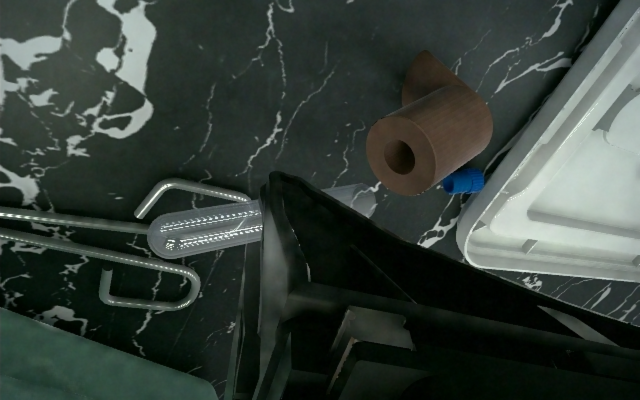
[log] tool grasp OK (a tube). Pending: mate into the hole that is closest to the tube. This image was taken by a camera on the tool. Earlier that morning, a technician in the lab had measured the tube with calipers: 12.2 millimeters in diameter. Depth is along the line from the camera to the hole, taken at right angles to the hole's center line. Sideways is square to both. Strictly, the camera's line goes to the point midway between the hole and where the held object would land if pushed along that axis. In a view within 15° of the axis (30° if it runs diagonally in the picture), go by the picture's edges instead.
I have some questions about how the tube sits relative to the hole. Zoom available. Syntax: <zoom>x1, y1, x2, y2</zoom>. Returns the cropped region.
<zoom>320, 110, 480, 270</zoom>
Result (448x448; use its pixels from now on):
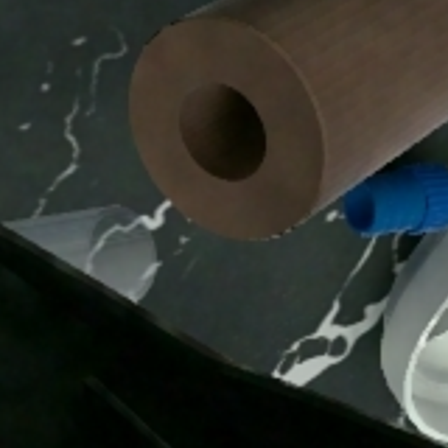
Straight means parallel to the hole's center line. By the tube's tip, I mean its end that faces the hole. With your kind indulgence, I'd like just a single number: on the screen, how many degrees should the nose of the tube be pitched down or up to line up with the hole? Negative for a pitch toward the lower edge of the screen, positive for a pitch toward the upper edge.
+16°
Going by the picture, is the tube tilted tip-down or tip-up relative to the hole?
tip-down
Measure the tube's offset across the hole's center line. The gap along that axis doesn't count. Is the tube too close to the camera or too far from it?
Too far
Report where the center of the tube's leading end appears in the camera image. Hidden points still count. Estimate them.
(119, 254)
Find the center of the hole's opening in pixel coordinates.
(221, 132)
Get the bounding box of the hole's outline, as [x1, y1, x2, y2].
[179, 82, 265, 180]
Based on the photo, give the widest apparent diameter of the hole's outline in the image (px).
105 px
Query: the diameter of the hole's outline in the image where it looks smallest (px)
79 px
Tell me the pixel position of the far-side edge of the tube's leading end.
(89, 271)
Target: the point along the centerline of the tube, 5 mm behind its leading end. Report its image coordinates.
(91, 259)
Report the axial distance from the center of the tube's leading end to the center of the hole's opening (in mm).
14.9 mm
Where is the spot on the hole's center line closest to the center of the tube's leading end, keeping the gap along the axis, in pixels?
(148, 176)
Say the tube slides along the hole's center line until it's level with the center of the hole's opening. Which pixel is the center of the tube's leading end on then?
(191, 208)
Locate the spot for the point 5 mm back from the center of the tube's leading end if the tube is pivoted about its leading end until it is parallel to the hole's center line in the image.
(94, 270)
